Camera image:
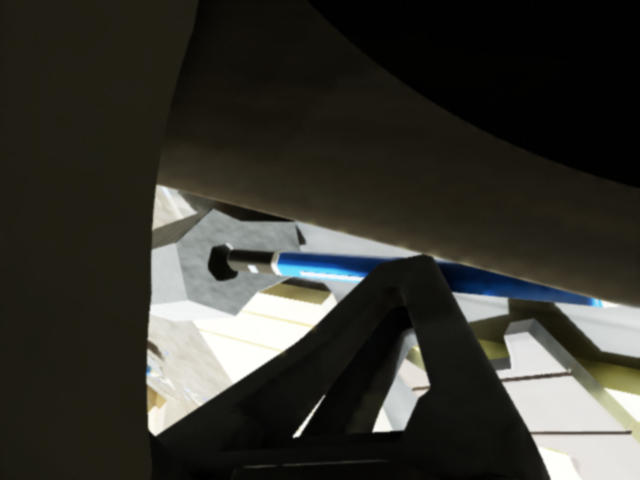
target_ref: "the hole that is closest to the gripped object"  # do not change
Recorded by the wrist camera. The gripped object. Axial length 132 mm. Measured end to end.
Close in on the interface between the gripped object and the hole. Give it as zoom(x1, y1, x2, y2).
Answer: zoom(170, 190, 290, 310)
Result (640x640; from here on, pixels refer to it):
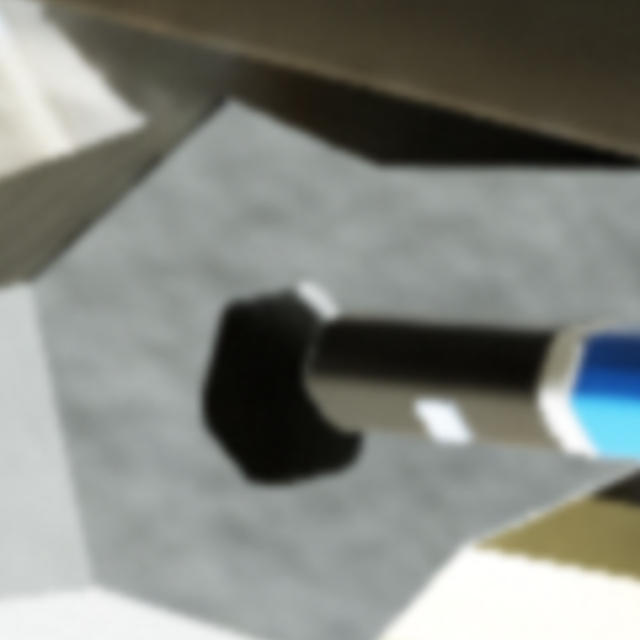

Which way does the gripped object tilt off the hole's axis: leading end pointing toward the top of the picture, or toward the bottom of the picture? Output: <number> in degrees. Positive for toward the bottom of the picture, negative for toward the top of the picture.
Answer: -10.4

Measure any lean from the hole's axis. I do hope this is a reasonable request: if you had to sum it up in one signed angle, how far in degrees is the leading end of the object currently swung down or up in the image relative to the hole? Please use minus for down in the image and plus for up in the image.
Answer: +10.4°

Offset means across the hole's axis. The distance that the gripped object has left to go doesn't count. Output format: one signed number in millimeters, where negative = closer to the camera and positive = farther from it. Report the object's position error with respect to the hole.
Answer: -1.5

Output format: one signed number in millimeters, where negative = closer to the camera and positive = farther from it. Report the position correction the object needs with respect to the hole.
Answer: 1.5

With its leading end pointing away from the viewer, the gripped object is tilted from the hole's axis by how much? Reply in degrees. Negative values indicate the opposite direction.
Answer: -6.4

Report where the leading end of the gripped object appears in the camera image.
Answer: (339, 367)

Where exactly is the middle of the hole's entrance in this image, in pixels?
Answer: (289, 386)

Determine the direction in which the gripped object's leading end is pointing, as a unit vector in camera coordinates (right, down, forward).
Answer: [-0.73, -0.03, 0.68]

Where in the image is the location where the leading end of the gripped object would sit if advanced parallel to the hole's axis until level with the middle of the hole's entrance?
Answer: (267, 382)

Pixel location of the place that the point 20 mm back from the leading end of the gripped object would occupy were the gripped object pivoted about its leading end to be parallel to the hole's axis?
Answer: (515, 329)
